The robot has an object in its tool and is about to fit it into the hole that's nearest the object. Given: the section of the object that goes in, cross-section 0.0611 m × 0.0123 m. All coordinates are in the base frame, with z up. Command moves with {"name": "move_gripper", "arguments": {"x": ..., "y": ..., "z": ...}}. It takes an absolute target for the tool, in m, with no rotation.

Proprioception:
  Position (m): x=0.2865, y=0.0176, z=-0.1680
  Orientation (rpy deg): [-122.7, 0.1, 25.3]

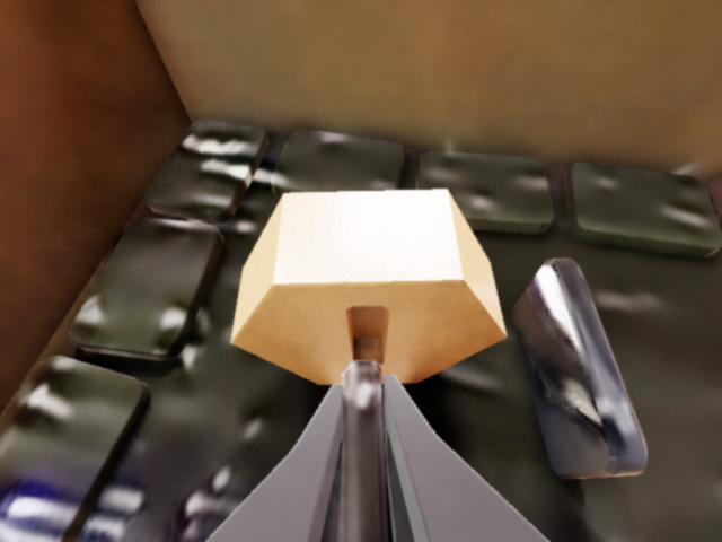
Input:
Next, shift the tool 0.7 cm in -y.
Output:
{"name": "move_gripper", "arguments": {"x": 0.2865, "y": 0.0106, "z": -0.1680}}
